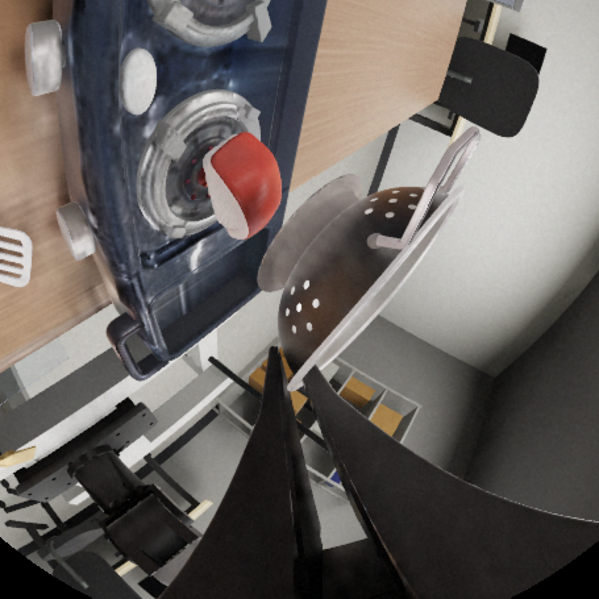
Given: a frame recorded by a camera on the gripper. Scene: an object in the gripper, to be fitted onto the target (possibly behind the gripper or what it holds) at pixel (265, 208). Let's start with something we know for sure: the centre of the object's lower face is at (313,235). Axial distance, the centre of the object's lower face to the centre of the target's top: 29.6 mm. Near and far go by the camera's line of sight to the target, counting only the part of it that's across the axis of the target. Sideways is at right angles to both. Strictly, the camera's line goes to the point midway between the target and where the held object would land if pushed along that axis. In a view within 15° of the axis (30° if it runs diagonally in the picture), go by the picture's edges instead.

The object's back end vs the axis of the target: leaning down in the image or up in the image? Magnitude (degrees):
9° down
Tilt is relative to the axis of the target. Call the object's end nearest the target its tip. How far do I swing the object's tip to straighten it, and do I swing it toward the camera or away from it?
2°, toward the camera
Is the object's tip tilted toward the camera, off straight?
No.
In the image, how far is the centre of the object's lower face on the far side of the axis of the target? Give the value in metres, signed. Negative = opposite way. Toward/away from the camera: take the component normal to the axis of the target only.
-0.0080
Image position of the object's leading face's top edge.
(359,179)
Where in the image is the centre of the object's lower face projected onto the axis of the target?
(317,240)
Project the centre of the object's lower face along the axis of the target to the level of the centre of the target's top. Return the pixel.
(259,202)
